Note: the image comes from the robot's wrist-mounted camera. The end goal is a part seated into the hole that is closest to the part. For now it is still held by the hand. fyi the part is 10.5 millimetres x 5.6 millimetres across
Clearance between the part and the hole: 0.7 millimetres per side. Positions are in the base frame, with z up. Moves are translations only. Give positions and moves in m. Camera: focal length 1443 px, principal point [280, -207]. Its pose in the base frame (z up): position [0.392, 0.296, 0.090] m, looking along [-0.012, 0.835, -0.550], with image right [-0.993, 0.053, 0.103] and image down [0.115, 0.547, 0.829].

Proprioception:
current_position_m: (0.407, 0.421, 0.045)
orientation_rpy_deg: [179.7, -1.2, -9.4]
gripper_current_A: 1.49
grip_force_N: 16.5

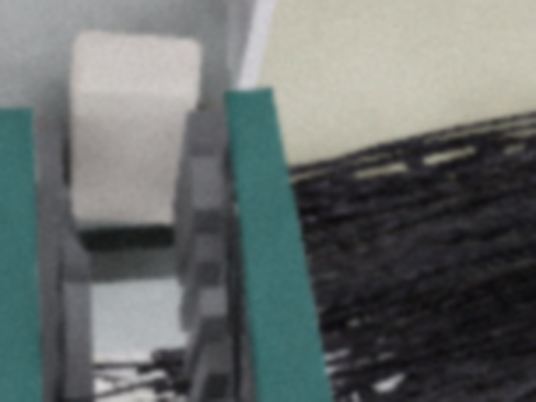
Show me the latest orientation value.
[179.7, -1.2, -9.4]
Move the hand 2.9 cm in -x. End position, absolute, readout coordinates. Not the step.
(0.378, 0.421, 0.045)
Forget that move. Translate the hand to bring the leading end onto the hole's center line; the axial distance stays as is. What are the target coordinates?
(0.407, 0.421, 0.047)
